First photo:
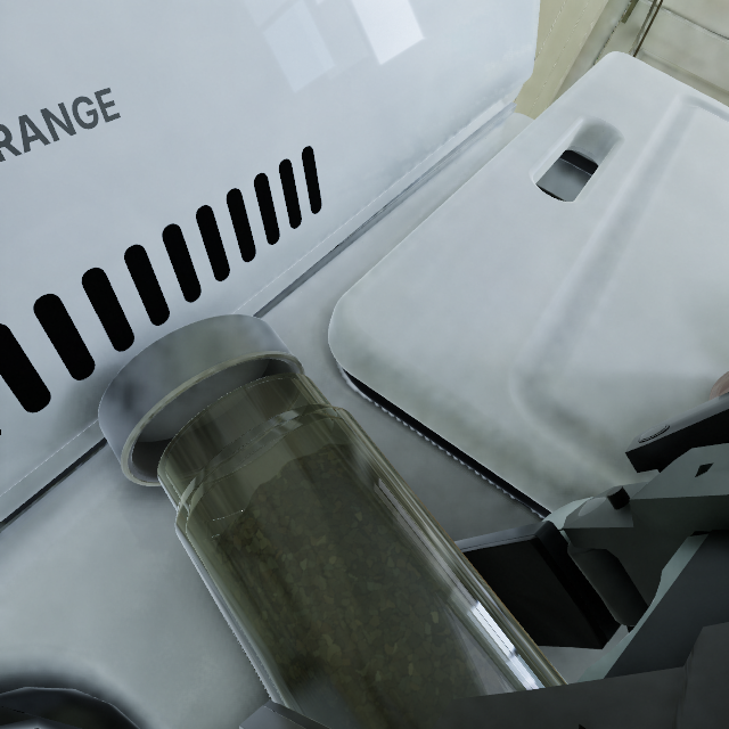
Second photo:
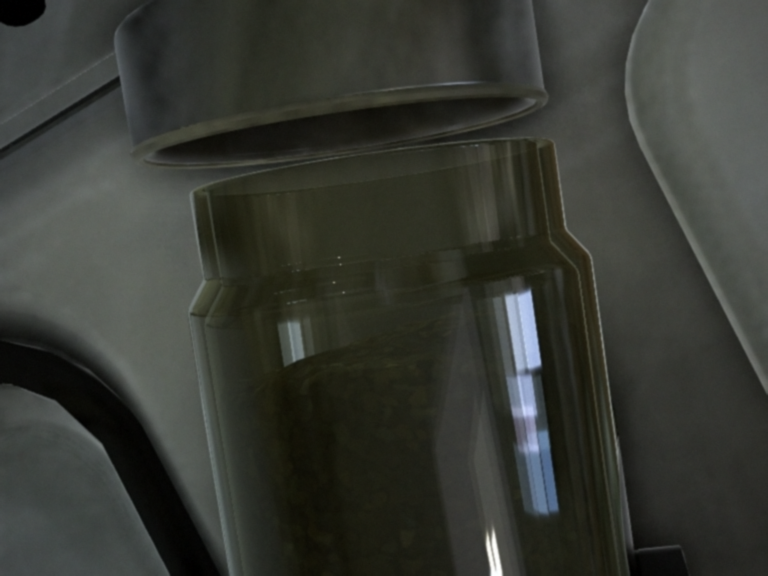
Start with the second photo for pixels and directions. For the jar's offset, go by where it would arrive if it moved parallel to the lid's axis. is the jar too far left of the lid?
no
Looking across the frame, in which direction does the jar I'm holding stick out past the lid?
To the right.
